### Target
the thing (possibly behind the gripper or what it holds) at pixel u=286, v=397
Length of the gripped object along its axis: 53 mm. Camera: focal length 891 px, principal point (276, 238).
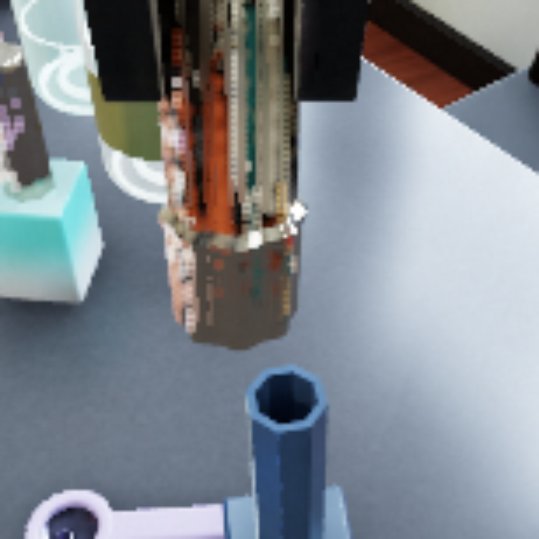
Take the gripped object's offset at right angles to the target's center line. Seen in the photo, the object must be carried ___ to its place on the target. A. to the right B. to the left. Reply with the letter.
A

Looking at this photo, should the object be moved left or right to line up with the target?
It should be moved right.

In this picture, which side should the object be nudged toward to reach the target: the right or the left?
It should be nudged toward the right.

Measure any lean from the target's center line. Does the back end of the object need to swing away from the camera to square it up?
No

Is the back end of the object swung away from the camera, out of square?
Yes

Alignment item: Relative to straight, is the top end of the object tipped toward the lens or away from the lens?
The top end is tipped 11° away from the lens.

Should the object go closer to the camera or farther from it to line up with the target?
Farther

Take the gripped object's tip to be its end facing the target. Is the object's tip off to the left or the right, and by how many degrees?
The left, 2°

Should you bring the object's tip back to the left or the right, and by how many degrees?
The right, 2°

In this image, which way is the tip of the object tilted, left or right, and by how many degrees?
Left, 2 degrees
